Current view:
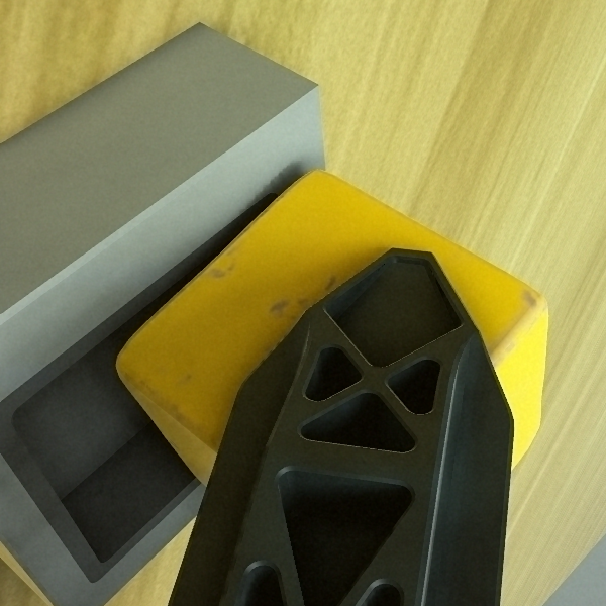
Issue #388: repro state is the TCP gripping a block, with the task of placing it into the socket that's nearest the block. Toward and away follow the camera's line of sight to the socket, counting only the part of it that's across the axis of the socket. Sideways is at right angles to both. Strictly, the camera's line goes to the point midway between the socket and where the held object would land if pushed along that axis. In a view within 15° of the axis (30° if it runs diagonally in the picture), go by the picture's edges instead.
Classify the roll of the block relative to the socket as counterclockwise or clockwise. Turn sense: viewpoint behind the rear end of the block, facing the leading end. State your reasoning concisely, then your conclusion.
Across its leading end, its midline runs from (154, 426) to (337, 242)
Matched to the socket, that would run from (148, 416) to (339, 255)
So it's rolled about 9° counterclockwise
So: counterclockwise

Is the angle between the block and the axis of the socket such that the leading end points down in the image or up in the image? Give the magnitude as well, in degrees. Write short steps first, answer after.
Leading end at (250, 330)
10 mm back along its center line: (298, 363)
If it were straight, that would be at (298, 363)
The difference has a component of 0.7 px down in the image
At about 6.81 px/mm, that's 0.7 / 6.81 = 0.1 mm
Its rear end leans asin(0.1 / 10) = 1° that way, so its leading end points up in the image
So: up, 1°

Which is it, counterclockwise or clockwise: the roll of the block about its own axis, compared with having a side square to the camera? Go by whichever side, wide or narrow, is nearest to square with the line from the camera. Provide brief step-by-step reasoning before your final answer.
Across its leading end, its midline runs from (154, 426) to (337, 242)
Square to the camera, that would run from (170, 438) to (328, 224)
So it's rolled about 16° clockwise
So: clockwise

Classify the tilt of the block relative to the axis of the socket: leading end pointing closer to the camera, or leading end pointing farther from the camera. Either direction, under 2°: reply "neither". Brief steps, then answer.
If it were straight, the block would be seen about 60° from end-on
It's seen about 59° from end-on
Its rear end leans 60 - 59 = 1° closer to the camera, so its leading end points farther from the camera
So: neither

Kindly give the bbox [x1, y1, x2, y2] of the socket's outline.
[6, 211, 293, 565]

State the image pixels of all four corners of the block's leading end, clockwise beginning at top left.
(100, 357), (314, 156), (355, 310), (195, 479)

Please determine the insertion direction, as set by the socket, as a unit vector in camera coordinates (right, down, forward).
[-0.77, -0.50, 0.39]

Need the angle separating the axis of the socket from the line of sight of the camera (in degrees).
59°

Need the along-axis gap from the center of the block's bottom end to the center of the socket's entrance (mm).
3.4 mm

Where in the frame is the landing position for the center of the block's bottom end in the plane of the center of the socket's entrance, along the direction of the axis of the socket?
(234, 318)
